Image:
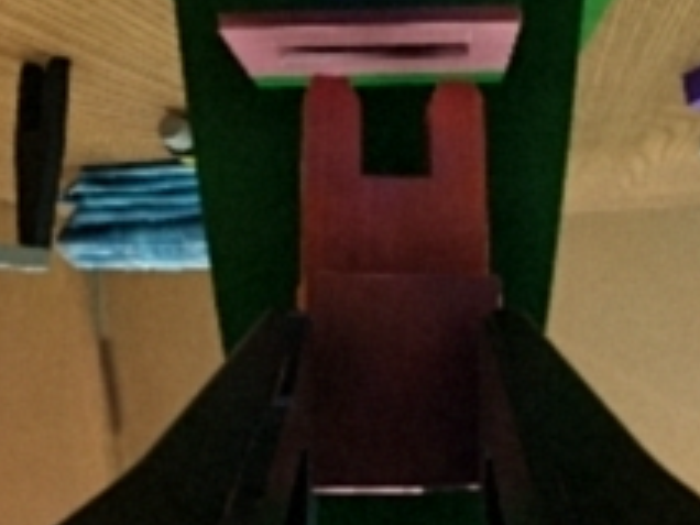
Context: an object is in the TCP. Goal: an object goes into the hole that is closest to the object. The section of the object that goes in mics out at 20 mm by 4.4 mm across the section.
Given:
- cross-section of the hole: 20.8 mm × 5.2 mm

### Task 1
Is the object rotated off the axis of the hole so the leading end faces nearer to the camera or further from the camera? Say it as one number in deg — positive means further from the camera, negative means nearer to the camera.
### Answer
5
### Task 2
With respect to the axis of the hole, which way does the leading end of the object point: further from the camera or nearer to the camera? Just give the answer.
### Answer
further
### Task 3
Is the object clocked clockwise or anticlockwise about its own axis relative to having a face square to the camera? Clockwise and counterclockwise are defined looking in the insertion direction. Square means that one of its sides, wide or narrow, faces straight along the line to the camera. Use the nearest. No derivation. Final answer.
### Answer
clockwise
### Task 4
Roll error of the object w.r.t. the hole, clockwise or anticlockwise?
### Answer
clockwise
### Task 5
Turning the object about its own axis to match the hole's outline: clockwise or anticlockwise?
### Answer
anticlockwise
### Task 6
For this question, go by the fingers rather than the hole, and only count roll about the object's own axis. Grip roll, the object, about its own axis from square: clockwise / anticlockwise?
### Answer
clockwise
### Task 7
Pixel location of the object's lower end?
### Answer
x=392, y=80
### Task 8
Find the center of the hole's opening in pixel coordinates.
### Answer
x=372, y=52
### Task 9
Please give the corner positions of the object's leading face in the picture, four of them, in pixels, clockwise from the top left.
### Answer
x=308, y=71, x=479, y=77, x=471, y=88, x=306, y=81
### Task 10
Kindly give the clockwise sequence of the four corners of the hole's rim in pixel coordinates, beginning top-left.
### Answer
x=278, y=48, x=465, y=43, x=463, y=56, x=285, y=60
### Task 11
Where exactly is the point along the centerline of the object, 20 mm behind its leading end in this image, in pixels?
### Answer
x=393, y=254
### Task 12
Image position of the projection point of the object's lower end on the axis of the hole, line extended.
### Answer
x=373, y=79
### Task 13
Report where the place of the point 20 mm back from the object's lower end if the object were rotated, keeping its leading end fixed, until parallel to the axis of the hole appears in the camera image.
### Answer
x=395, y=256
